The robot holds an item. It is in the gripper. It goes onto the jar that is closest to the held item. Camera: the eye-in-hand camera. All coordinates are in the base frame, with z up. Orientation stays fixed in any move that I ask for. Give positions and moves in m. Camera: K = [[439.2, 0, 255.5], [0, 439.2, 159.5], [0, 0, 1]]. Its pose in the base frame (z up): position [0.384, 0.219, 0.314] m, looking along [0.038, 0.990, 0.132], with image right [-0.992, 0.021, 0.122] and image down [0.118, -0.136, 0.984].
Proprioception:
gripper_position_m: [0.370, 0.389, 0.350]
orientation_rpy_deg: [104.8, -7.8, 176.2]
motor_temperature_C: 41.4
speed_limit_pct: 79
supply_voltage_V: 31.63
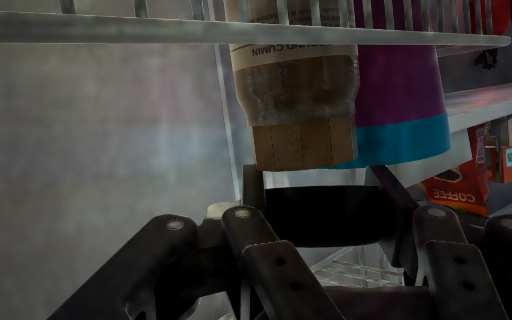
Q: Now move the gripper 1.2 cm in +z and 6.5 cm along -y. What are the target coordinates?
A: [0.370, 0.324, 0.362]
